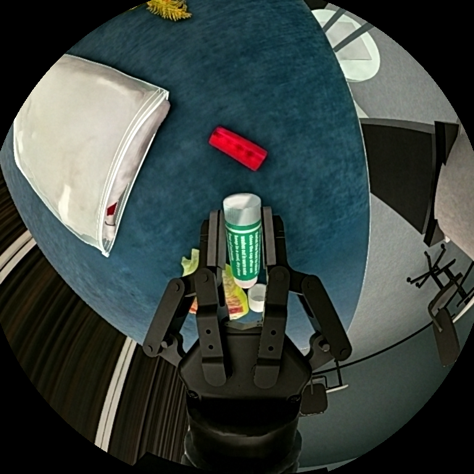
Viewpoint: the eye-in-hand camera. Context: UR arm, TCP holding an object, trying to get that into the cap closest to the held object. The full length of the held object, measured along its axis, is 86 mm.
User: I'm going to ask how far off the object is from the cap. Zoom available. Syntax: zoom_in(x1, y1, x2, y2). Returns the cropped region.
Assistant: zoom_in(160, 210, 310, 360)
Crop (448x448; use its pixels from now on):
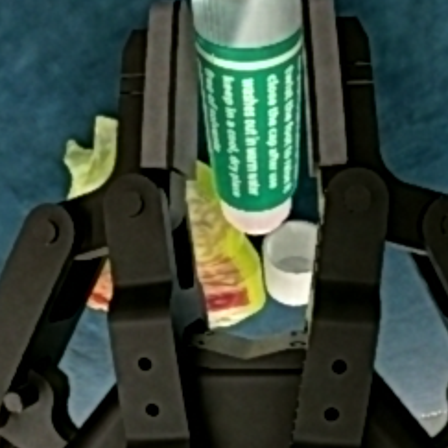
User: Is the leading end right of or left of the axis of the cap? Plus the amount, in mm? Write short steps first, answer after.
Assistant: Leading end at [256, 212], cap at [296, 245]
Gap along the axis ≈ 29.9 mm
Pushed straight in, it lands at [259, 264]
Its miss has a component of 37.7 px left
Scale that way ≈ 2.65 px/mm
Offset = 37.7 / 2.65 = 14.2 mm
Answer: left, 14.2 mm
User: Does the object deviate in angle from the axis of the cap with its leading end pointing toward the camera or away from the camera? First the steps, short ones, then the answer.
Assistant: If it were straight, the object would be seen about 41° from end-on
It's seen about 38° from end-on
Its rear end leans 41 - 38 = 3° toward the camera, so its leading end points away from the camera
Answer: away
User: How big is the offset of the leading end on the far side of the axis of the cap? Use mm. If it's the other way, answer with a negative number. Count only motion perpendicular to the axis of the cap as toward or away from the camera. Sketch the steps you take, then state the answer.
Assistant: Leading end at [256, 212], cap at [296, 245]
Gap along the axis ≈ 29.9 mm
Pushed straight in, it lands at [259, 264]
Its miss has a component of 17.9 px toward the camera
Scale that way ≈ 2.09 px/mm
Offset = 17.9 / 2.09 = 8.6 mm
Answer: -8.6
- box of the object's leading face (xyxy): [228, 190, 285, 235]
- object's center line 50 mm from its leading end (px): [251, 94]
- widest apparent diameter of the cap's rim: 59 px
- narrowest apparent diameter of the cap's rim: 46 px
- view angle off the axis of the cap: 38 deg
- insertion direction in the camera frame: [0.07, 0.83, 0.56]
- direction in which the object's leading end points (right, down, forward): [0.06, 0.80, 0.60]
